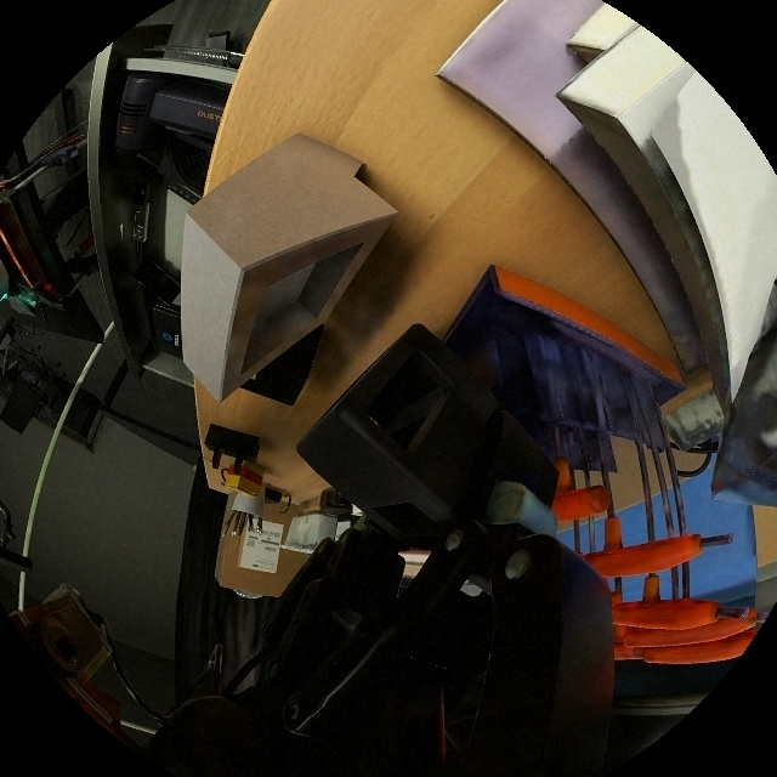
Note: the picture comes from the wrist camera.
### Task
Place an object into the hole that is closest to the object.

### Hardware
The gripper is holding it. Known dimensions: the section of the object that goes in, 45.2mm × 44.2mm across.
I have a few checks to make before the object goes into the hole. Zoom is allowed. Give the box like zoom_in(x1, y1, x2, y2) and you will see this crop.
zoom_in(80, 150, 500, 570)
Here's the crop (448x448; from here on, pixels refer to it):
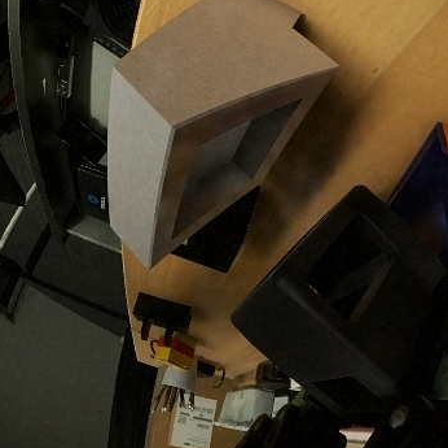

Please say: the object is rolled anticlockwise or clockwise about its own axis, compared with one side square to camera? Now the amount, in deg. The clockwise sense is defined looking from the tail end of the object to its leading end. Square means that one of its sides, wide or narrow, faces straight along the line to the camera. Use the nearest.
Clockwise, 34°

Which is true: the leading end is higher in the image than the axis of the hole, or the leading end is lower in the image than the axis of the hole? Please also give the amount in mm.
Lower, 6.5 mm

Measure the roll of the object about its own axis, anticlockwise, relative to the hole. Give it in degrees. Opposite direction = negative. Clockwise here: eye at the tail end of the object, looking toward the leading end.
+2

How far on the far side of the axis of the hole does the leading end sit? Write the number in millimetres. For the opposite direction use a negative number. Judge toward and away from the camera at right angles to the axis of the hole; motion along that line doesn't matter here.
-3.2

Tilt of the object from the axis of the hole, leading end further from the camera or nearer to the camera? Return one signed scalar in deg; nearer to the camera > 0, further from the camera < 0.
+1

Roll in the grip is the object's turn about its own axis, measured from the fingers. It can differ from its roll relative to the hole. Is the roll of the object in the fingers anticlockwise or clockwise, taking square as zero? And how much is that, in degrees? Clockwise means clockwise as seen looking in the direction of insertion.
Anticlockwise, 1°
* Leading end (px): (288, 252)
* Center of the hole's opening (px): (232, 168)
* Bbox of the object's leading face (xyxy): [225, 179, 360, 319]
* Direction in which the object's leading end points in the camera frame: [-0.71, -0.69, -0.11]
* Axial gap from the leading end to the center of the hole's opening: 32.0 mm
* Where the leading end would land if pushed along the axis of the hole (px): (216, 181)
